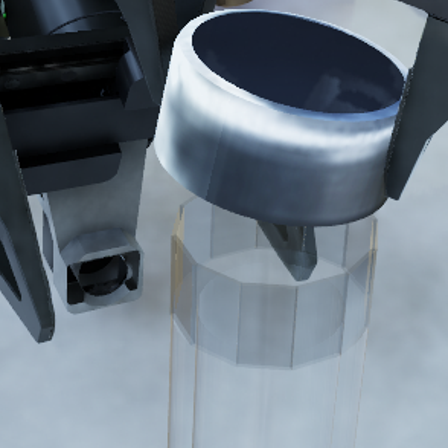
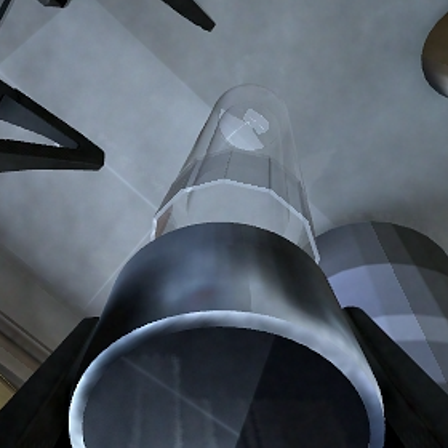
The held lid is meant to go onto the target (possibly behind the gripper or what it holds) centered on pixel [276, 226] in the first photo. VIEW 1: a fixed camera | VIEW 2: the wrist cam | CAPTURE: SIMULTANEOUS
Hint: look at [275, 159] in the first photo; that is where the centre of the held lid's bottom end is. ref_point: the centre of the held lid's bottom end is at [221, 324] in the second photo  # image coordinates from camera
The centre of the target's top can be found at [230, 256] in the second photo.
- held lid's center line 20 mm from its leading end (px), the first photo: [291, 95]
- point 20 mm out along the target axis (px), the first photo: [280, 167]
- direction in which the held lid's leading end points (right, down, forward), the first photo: [-0.27, 0.88, 0.38]
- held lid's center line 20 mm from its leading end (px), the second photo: [222, 391]
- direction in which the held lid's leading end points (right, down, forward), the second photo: [0.04, -0.27, 0.96]
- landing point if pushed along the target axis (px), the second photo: [229, 266]
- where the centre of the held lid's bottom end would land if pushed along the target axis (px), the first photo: [270, 234]
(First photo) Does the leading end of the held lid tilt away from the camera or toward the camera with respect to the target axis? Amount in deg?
1° toward
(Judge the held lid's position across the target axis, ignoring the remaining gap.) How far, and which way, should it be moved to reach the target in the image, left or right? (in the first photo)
2 mm right
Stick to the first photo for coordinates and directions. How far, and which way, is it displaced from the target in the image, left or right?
2 mm left
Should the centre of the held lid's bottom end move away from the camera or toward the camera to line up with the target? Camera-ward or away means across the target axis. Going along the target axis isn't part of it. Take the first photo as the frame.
away
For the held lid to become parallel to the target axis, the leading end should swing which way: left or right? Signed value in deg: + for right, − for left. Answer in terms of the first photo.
+9
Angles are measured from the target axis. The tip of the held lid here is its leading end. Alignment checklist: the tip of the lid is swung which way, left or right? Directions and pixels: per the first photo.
left
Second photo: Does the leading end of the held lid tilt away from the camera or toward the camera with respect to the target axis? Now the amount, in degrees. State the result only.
6° away
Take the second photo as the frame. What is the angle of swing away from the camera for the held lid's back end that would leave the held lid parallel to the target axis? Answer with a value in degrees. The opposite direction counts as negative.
+6
